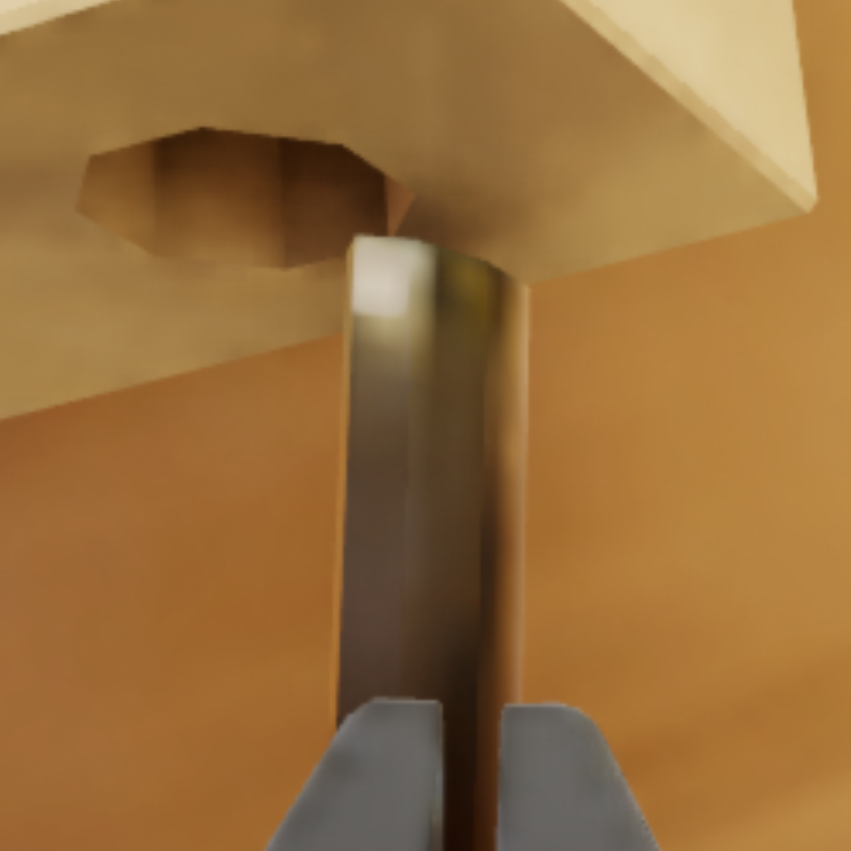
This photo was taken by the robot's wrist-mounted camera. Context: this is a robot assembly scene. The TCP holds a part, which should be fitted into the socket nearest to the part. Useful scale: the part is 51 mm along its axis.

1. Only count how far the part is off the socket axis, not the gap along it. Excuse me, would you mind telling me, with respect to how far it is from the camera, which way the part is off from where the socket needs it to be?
Too far from the camera
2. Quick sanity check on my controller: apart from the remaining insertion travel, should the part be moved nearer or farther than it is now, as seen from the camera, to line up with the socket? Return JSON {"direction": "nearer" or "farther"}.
{"direction": "nearer"}
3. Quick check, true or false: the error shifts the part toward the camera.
False
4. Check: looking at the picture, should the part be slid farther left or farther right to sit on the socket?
Farther left
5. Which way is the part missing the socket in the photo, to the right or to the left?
It's missing it to the right.
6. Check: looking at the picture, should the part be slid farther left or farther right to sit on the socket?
Farther left
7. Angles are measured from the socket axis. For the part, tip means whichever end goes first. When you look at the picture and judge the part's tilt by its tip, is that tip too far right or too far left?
The tip is too far right.
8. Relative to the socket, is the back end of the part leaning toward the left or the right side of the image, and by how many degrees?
Toward the left side, 5 degrees
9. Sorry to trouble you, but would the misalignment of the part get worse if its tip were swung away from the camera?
No
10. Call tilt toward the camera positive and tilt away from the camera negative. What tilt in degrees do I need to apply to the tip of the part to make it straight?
-7°
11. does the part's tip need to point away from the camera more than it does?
yes
